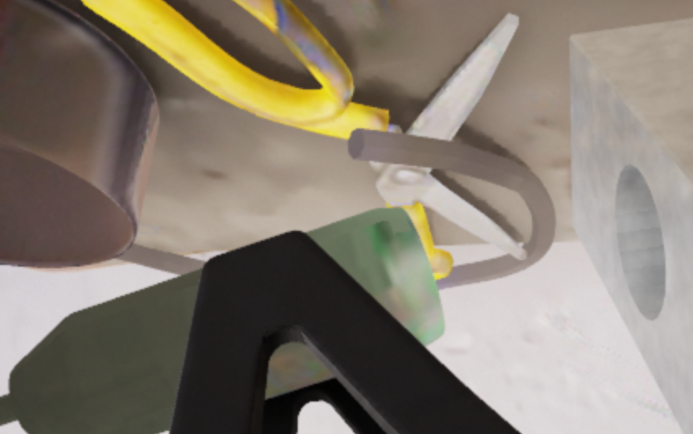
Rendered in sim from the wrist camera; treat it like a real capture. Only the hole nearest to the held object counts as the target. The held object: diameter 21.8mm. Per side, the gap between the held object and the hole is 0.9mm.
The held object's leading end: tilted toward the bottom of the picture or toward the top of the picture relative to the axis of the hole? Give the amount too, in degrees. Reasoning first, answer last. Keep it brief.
Leading end at (423, 270)
50 mm back along its center line: (90, 381)
If it were straight, that would be at (85, 319)
The difference has a component of 61.2 px toward the bottom of the picture
At about 6.96 px/mm, that's 61.2 / 6.96 = 8.8 mm
Its rear end leans asin(8.8 / 50) = 10° that way, so its leading end points toward the top of the picture
Answer: 10° up

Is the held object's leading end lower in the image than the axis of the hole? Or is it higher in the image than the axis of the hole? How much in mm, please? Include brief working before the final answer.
Leading end at (423, 270), hole at (638, 242)
Gap along the axis ≈ 32.7 mm
Pushed straight in, it lands at (638, 239)
Its miss has a component of 3.6 px toward the top of the picture
Scale that way ≈ 6.66 px/mm
Offset = 3.6 / 6.66 = 0.5 mm
Answer: 0.5 mm higher

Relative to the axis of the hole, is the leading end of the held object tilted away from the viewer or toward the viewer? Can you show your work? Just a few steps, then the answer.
If it were straight, the held object would be seen about 88° from end-on
It's seen about 83° from end-on
Its rear end leans 88 - 83 = 5° toward the viewer, so its leading end points away from the viewer
Answer: away
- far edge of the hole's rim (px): (618, 245)
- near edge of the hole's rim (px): (663, 239)
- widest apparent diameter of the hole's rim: 158 px
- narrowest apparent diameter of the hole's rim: 45 px
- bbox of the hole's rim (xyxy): [615, 164, 666, 320]
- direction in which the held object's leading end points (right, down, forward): [0.94, -0.31, 0.13]
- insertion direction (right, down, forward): [0.99, -0.14, 0.04]
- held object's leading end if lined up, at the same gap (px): (423, 273)
